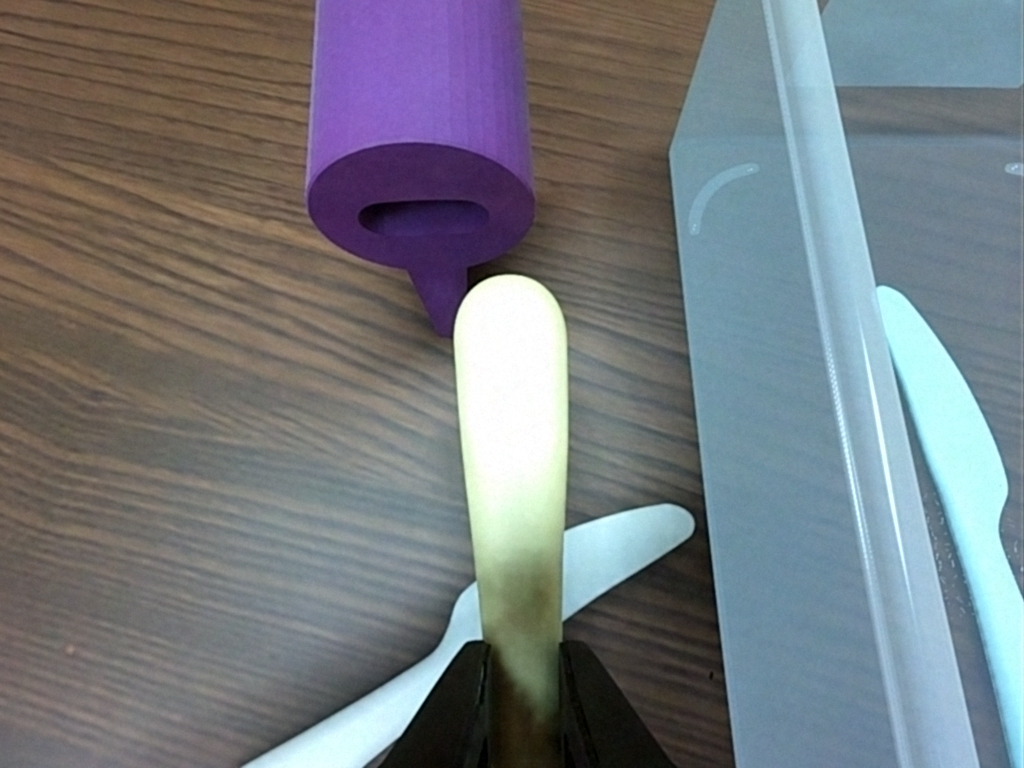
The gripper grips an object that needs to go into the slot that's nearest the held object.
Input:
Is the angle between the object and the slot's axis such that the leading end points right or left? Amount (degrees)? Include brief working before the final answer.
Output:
Leading end at (507, 277)
50 mm back along its center line: (519, 526)
If it were straight, that would be at (521, 526)
The difference has a component of 2.6 px left
At about 5.49 px/mm, that's 2.6 / 5.49 = 0.5 mm
Its tail end leans asin(0.5 / 50) = 1° that way, so its leading end points right
Answer: 1 deg right
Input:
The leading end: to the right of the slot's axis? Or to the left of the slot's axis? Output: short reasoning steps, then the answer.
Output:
Leading end at (507, 277), slot at (424, 218)
Gap along the axis ≈ 12.0 mm
Pushed straight in, it lands at (504, 226)
Its miss has a component of 79.9 px right
Scale that way ≈ 4.8 px/mm
Offset = 79.9 / 4.8 = 16.6 mm
Answer: right
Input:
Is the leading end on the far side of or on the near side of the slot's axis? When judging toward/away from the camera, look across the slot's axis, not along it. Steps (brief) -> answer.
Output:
Leading end at (507, 277), slot at (424, 218)
Gap along the axis ≈ 12.0 mm
Pushed straight in, it lands at (504, 226)
Its miss has a component of 8.9 px to the far side
Scale that way ≈ 2.68 px/mm
Offset = 8.9 / 2.68 = 3.3 mm
Answer: far side
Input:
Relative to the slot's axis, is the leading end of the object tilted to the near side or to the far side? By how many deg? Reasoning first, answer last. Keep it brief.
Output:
Leading end at (507, 277)
50 mm back along its center line: (519, 526)
If it were straight, that would be at (521, 526)
The difference has a component of 0.3 px to the near side
At about 0.46 px/mm, that's 0.3 / 0.46 = 0.7 mm
Its tail end leans asin(0.7 / 50) = 1° that way, so its leading end points to the far side
Answer: 1 deg to the far side
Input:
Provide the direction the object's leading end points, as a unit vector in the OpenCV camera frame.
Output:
[-0.05, -0.96, 0.29]
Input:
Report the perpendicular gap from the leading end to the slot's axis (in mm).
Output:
17.0
